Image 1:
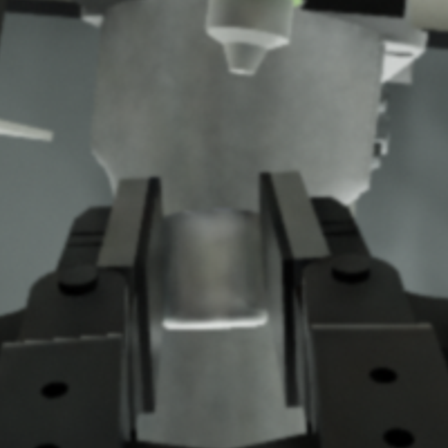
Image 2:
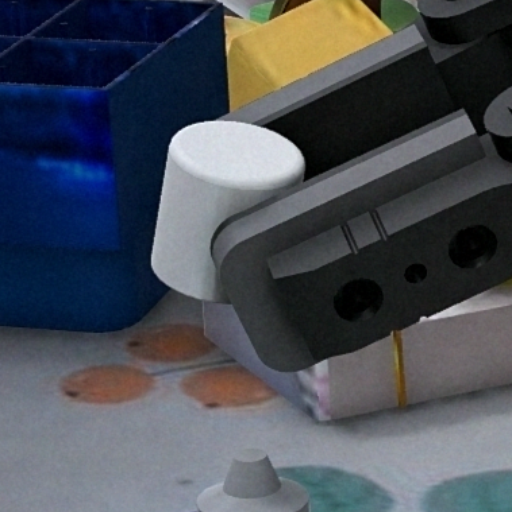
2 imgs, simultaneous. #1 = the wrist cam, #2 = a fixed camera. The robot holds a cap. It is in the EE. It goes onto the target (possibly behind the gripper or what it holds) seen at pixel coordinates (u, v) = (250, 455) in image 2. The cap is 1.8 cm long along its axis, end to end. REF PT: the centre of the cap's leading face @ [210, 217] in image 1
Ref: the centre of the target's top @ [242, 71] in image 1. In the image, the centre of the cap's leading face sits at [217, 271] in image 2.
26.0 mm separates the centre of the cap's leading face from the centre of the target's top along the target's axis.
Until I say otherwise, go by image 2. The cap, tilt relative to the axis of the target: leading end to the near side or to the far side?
far side

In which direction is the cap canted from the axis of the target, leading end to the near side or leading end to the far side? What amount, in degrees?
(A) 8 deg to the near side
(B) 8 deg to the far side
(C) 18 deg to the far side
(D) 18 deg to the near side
B

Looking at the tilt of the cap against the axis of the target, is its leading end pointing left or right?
left

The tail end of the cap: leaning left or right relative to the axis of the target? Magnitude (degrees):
12 deg right

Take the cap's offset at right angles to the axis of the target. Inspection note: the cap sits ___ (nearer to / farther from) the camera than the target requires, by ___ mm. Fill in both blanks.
Farther from, 1.7 mm

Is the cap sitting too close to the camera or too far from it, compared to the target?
Too far

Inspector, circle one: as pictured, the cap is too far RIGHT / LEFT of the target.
Left

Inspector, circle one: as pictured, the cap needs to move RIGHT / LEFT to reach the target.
Right
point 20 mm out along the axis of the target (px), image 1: [227, 184]
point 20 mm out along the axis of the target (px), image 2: [241, 317]
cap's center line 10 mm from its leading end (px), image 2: [229, 205]
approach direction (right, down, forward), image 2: [0.04, 0.94, 0.34]
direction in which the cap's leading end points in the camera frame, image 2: [-0.17, 0.88, 0.45]
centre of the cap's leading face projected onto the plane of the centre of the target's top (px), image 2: [229, 451]
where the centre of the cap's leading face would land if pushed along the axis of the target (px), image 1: [229, 72]
